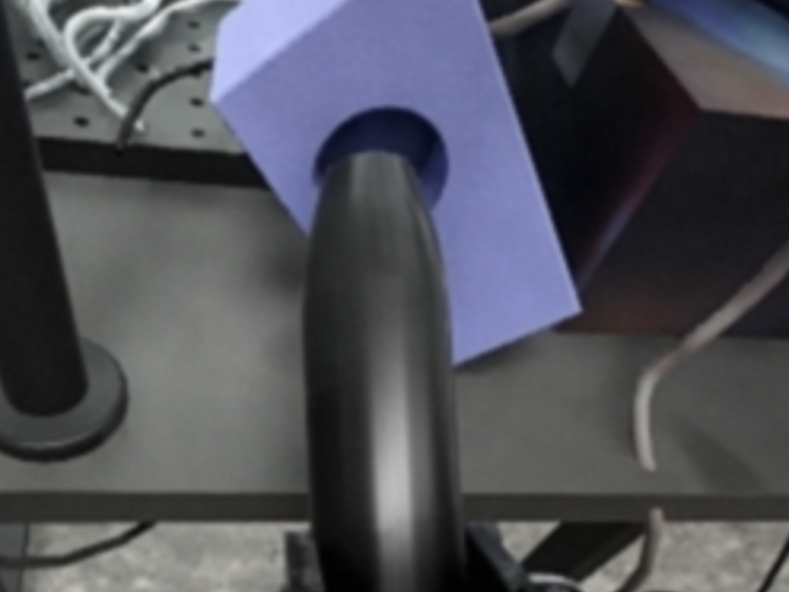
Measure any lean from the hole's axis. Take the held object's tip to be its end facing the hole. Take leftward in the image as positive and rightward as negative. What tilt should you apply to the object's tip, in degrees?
4°
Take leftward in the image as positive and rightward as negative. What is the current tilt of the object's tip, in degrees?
-4°
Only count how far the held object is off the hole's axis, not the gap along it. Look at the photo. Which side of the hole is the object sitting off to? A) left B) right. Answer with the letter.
A
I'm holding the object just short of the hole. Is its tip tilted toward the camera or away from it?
Toward the camera.
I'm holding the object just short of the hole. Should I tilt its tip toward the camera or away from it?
Away from the camera.
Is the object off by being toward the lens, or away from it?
Toward the lens, 6 mm.
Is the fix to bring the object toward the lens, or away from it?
Away from the lens, 6 mm.
